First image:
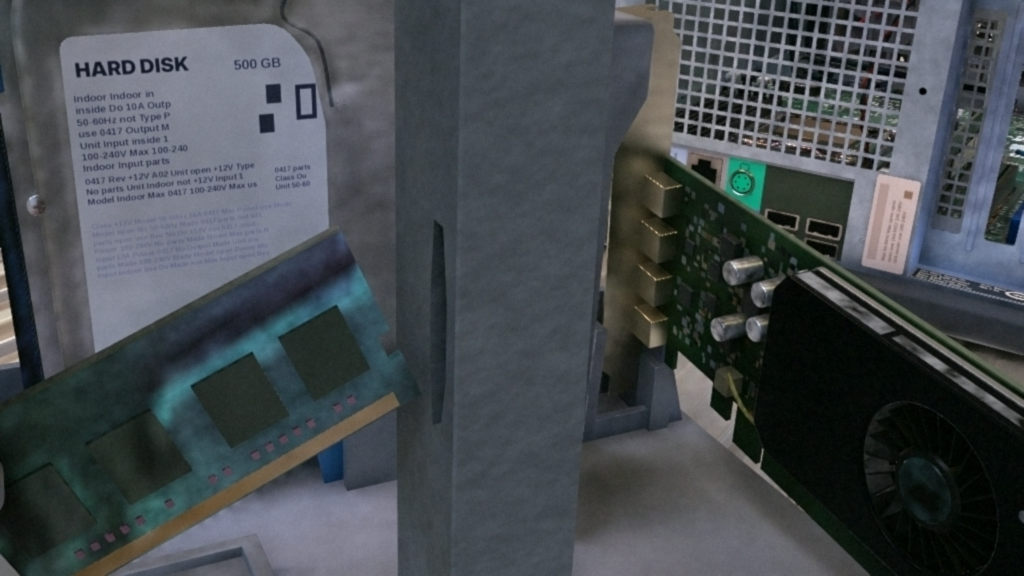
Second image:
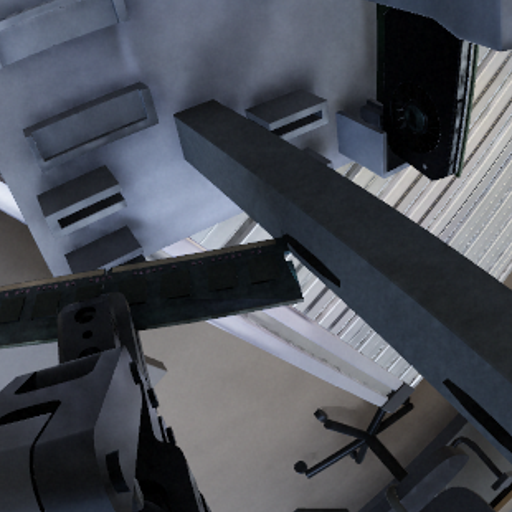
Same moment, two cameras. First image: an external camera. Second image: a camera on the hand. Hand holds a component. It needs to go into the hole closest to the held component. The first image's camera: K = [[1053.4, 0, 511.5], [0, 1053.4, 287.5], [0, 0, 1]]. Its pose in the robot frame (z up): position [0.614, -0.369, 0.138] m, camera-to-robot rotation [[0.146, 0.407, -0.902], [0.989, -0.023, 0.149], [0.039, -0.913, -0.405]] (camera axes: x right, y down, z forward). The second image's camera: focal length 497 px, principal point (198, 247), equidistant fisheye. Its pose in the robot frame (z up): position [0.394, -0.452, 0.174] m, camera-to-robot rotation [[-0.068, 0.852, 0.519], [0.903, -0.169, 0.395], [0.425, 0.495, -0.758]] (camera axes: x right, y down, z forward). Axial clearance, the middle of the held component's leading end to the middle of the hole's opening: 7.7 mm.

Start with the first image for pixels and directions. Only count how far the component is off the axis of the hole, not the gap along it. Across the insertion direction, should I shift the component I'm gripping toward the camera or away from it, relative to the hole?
I should shift it toward the camera.
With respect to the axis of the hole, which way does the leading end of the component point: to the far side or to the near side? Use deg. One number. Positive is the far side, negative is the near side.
-12
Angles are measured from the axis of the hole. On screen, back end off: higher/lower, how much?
Lower, 20°
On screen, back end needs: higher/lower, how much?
Higher, 20°
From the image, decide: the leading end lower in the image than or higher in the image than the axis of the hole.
Higher
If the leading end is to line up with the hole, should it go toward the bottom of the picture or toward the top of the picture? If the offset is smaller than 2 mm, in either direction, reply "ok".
Down
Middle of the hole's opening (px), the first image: (438, 331)
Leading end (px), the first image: (381, 313)
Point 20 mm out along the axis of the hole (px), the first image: (303, 354)
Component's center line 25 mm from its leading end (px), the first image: (222, 401)
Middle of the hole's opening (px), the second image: (308, 257)
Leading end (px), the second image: (294, 266)
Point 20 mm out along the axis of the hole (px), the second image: (257, 284)
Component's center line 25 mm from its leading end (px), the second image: (216, 280)
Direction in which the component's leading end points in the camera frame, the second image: [0.98, -0.18, -0.08]
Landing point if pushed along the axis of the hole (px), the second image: (314, 256)
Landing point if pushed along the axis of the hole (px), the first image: (431, 305)
